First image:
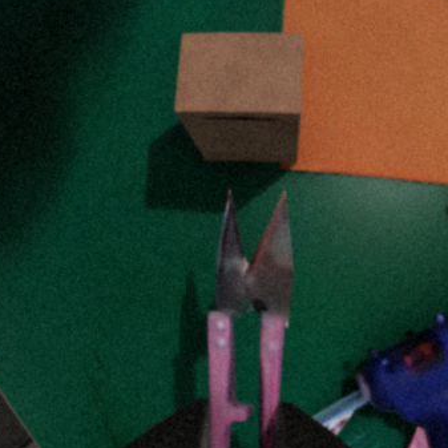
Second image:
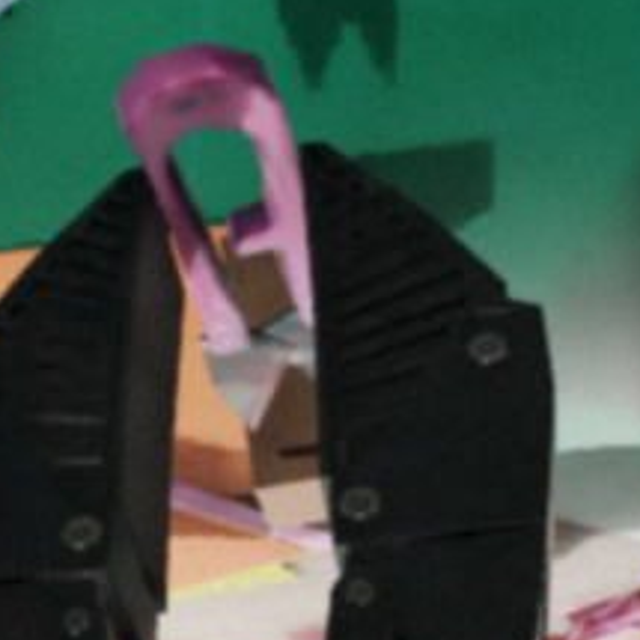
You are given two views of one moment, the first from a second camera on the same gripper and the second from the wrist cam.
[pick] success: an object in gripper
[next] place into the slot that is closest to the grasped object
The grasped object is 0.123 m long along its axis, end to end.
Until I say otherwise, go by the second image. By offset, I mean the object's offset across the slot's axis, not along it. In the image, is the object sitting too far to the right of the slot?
No
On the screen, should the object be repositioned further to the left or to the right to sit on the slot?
It should be repositioned further to the right.
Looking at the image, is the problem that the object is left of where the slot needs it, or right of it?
It's left of it.
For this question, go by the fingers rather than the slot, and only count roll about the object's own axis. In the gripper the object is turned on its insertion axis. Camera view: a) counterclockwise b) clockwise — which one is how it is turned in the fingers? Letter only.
a
